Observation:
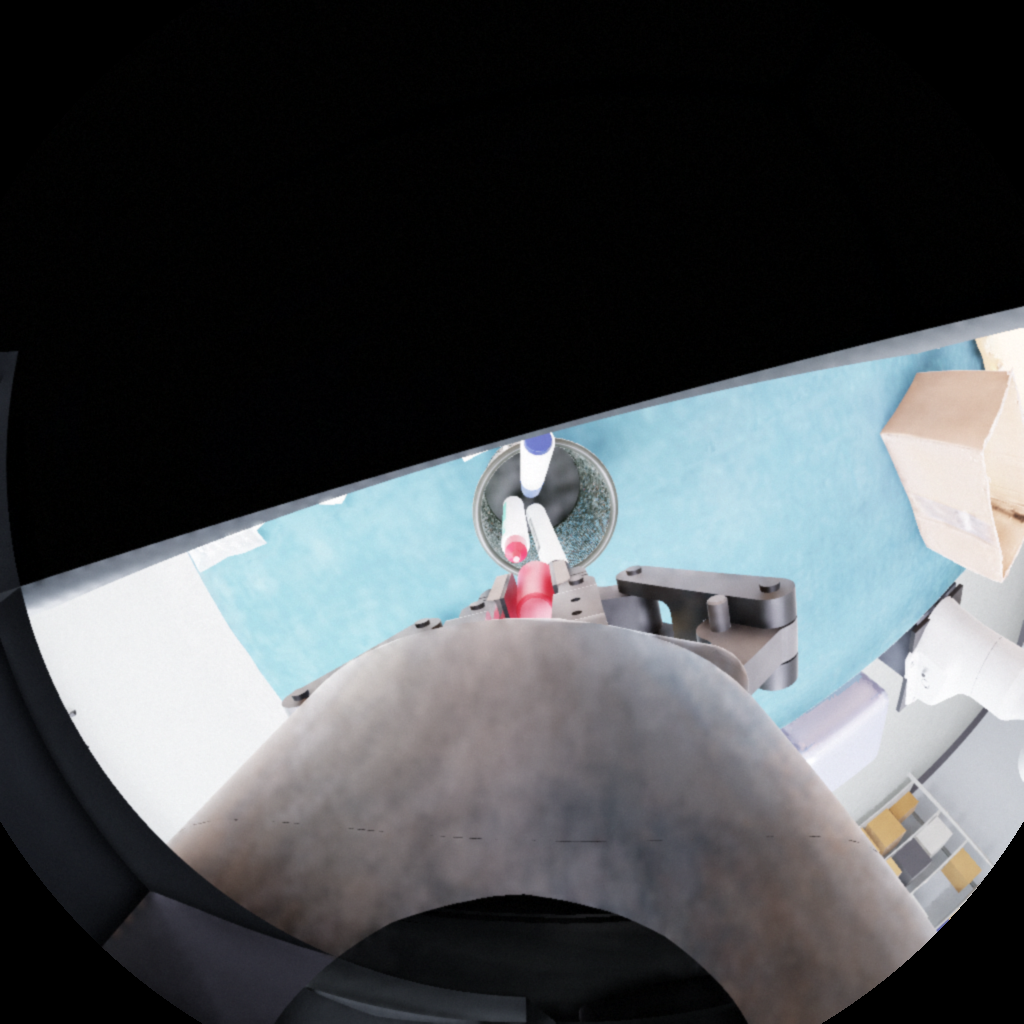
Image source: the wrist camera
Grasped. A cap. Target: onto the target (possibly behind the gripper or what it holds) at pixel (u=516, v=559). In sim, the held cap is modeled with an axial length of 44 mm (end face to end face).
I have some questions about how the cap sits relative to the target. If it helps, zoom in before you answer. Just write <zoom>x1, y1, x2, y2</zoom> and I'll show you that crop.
<zoom>480, 530, 580, 630</zoom>
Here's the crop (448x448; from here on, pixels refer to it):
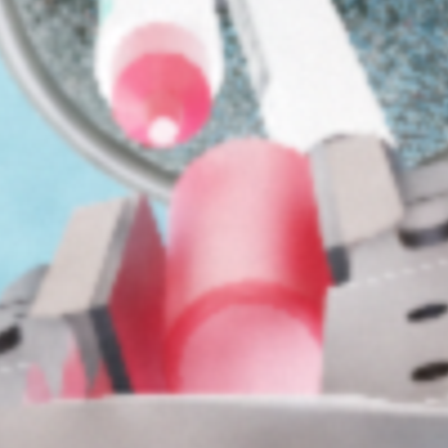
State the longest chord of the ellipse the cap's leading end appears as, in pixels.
170 px
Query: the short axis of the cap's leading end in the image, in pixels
162 px
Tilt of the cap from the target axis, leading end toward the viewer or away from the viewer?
away
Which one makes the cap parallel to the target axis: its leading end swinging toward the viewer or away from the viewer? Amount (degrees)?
toward, 7.6°
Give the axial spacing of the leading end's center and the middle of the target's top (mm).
27.6 mm
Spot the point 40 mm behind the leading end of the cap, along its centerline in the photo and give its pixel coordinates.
(251, 353)
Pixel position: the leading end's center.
(253, 219)
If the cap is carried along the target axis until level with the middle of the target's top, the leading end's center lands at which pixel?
(229, 129)
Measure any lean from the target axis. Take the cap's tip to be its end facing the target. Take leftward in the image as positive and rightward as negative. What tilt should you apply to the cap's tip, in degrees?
4.6°
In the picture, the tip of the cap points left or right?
right
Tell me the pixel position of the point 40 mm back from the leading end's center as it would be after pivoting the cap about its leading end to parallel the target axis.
(301, 402)
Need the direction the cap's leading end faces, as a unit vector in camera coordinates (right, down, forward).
[0.06, -0.12, 0.99]
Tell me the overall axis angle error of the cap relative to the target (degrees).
8.9°
